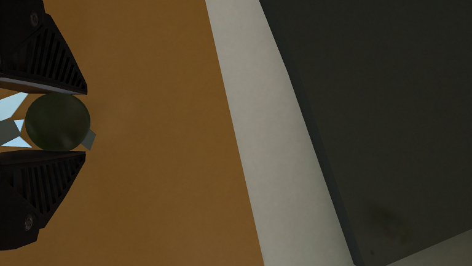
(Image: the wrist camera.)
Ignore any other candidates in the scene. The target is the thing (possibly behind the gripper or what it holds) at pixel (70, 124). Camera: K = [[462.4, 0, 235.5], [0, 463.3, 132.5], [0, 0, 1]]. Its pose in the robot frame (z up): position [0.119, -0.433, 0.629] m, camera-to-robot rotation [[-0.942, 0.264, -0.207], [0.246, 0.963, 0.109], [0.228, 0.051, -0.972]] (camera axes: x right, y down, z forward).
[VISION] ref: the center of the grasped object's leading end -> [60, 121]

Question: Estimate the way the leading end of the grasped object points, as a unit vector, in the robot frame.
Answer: [-0.09, -0.06, -0.99]
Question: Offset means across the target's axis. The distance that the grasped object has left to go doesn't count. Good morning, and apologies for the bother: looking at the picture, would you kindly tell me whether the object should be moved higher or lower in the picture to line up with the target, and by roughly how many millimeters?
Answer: Lower, by 2.4 mm
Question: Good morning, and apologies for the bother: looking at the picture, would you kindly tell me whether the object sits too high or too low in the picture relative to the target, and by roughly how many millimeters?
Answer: Too high, by 2.4 mm
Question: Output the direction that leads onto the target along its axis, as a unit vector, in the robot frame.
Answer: [0.00, 0.00, -1.00]
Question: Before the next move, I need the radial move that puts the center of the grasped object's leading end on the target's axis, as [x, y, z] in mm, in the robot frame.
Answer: [-0.1, 2.5, 0.0]
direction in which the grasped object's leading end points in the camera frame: [-0.16, -0.13, 0.98]
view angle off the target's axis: 6.8°
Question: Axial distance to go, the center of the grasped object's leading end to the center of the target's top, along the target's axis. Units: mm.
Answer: Hard to tell when looking along the axis: roughly 9 to 35 mm. A side view would help.
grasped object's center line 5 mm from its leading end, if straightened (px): [58, 121]
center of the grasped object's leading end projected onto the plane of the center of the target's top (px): [68, 119]
